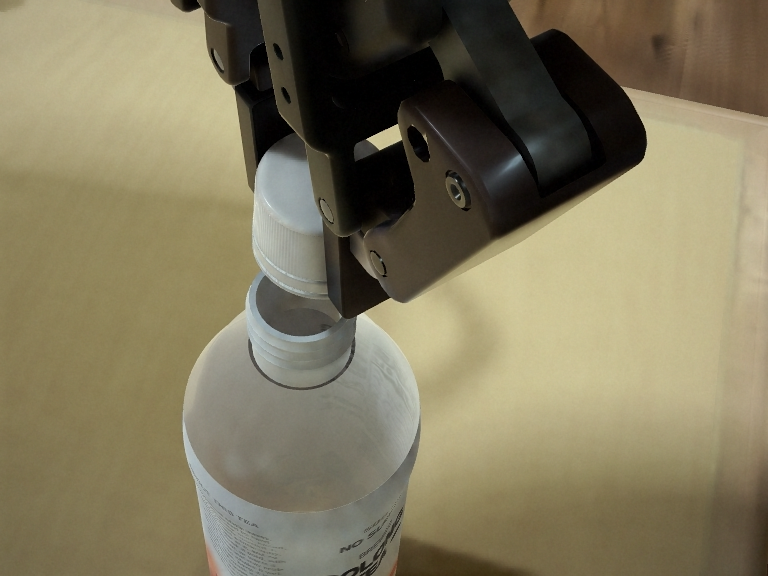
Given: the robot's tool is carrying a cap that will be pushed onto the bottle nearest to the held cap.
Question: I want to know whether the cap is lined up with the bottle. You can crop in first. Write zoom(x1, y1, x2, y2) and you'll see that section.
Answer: zoom(180, 110, 450, 380)
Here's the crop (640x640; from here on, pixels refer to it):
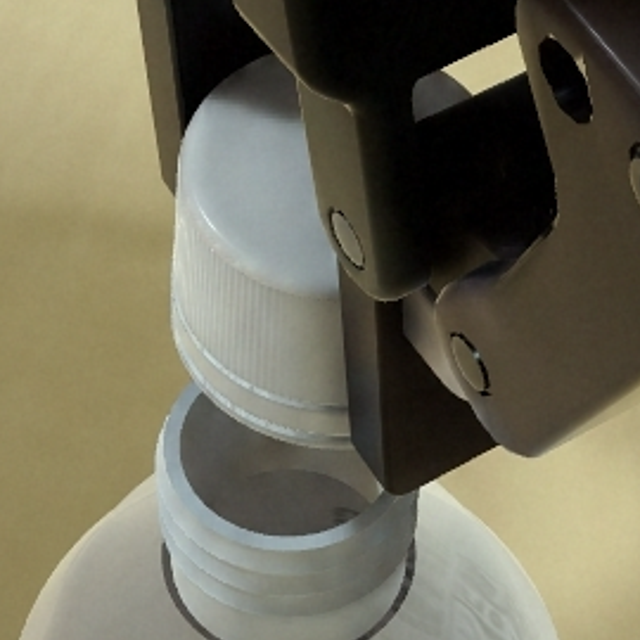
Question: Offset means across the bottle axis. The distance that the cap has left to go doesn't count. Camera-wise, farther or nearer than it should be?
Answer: Farther
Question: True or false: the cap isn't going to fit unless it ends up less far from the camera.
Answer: True
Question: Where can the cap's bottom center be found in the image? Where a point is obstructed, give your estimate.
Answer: (339, 311)
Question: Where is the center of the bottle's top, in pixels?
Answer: (288, 444)
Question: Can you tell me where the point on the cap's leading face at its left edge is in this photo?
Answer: (171, 309)
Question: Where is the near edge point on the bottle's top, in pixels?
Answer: (287, 552)
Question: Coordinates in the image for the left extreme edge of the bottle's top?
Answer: (161, 443)
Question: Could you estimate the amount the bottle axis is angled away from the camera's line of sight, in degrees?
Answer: 33 degrees
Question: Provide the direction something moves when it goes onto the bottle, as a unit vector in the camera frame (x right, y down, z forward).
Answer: [-0.05, 0.56, 0.83]
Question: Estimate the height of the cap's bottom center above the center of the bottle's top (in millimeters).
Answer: 15.2 mm
